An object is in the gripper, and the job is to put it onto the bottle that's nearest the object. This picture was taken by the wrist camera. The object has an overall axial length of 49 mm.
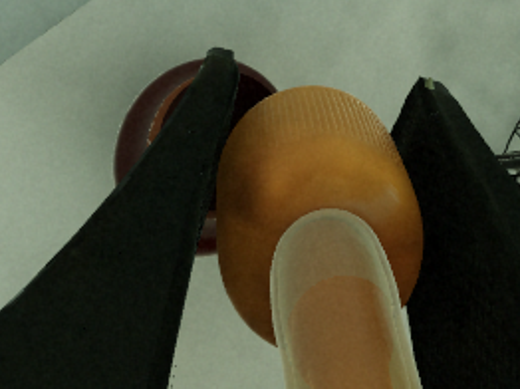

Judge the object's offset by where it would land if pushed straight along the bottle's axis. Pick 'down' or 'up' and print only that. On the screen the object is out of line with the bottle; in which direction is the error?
down
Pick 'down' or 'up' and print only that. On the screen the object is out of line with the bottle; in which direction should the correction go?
up
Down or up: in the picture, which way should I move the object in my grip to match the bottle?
up
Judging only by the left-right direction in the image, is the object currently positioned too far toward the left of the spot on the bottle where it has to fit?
No
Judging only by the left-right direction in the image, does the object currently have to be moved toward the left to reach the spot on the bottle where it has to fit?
Yes
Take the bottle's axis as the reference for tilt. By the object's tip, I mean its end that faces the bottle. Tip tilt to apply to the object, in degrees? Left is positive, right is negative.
+5°
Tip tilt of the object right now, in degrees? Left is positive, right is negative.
-5°
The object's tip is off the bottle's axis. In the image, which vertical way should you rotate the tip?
Down
